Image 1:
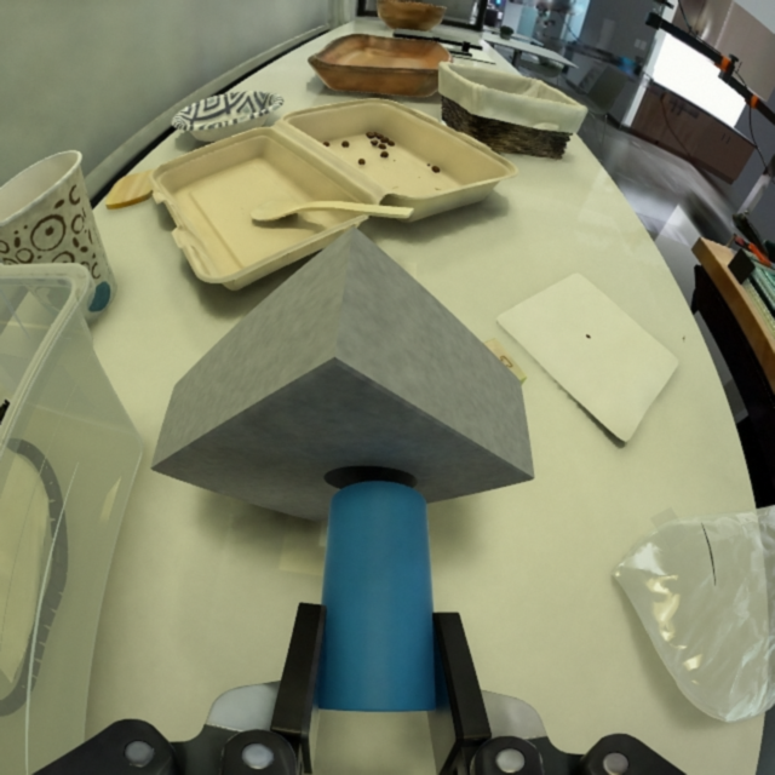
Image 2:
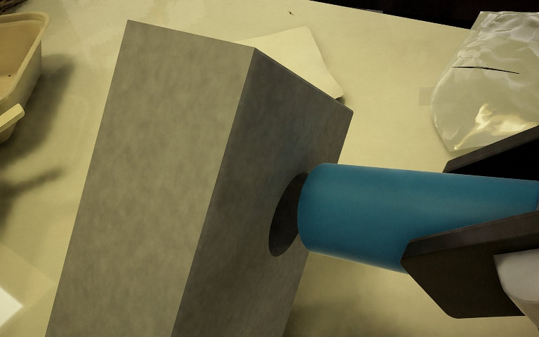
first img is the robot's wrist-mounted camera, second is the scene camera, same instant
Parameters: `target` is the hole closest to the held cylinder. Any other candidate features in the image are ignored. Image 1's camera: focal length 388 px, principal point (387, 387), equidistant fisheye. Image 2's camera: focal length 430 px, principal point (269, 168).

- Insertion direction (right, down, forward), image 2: [-0.86, -0.30, 0.41]
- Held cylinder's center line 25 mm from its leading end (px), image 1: (377, 585)
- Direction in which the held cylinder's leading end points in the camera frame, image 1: [0.00, -0.67, 0.74]
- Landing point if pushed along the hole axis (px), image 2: (294, 197)

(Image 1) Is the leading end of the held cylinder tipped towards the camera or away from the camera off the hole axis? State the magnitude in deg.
16° away
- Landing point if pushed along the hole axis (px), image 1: (379, 476)
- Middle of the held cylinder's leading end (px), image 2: (320, 207)
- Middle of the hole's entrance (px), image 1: (370, 481)
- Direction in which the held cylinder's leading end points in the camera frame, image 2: [-0.80, -0.08, 0.59]
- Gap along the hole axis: 10 mm
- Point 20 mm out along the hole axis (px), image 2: (347, 236)

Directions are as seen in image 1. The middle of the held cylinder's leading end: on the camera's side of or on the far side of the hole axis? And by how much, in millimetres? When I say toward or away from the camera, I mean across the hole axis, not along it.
6 mm to the camera's side
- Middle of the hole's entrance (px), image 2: (291, 214)
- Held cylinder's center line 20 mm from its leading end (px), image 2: (380, 216)
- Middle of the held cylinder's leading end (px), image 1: (378, 506)

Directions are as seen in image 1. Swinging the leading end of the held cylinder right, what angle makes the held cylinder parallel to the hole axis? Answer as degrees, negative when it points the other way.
1
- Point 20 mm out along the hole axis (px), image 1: (367, 543)

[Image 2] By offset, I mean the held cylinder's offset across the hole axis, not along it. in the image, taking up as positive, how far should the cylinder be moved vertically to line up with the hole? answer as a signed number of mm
-6 mm
